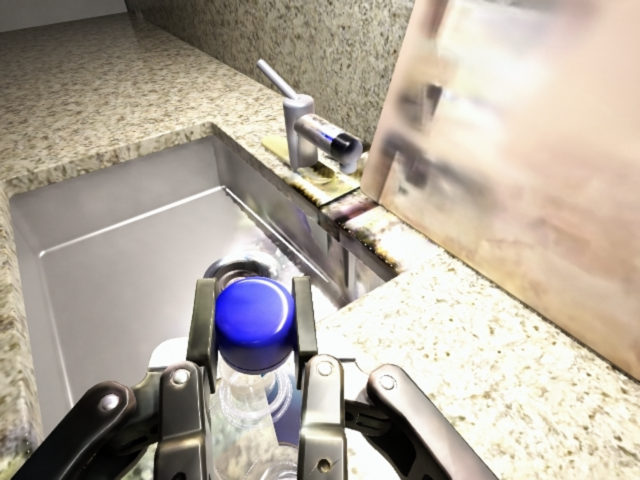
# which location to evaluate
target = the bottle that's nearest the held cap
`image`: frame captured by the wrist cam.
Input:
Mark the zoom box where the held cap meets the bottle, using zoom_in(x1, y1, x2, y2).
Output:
zoom_in(160, 240, 350, 430)
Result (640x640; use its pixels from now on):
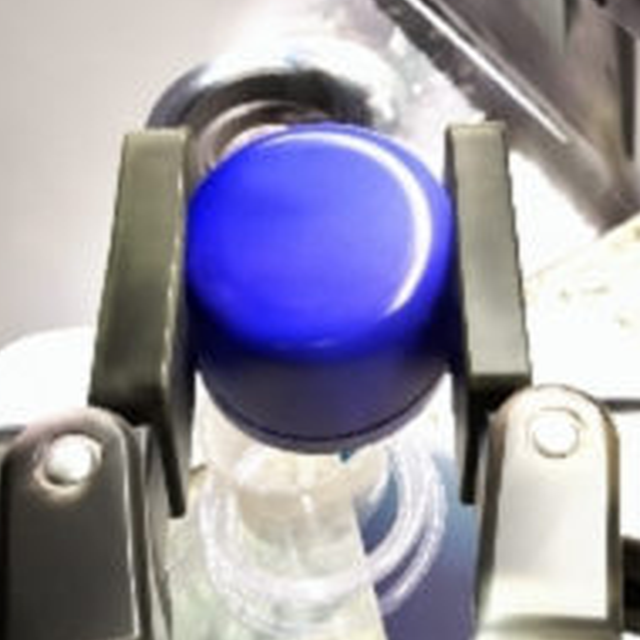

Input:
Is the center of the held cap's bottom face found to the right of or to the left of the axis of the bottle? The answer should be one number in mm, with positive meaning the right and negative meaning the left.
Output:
6.6

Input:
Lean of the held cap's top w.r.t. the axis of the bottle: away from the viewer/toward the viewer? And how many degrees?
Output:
Toward, 10°

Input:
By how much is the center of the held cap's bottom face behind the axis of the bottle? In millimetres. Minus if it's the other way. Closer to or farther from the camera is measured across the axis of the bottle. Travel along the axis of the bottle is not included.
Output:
-8.0

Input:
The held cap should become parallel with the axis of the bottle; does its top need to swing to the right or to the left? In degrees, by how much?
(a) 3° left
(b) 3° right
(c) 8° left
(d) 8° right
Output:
a

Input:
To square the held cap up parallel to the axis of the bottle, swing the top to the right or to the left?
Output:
Left
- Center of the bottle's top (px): [293, 412]
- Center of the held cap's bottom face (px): [328, 331]
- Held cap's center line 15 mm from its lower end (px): [320, 265]
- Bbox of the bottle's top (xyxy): [197, 335, 388, 498]
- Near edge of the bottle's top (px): [313, 494]
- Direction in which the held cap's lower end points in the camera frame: [-0.06, 0.67, 0.74]
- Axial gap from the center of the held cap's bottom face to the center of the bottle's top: 24.3 mm
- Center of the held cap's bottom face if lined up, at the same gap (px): [261, 297]
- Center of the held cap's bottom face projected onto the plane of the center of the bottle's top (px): [355, 447]
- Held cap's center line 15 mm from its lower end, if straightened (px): [308, 249]
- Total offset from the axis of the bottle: 10.4 mm
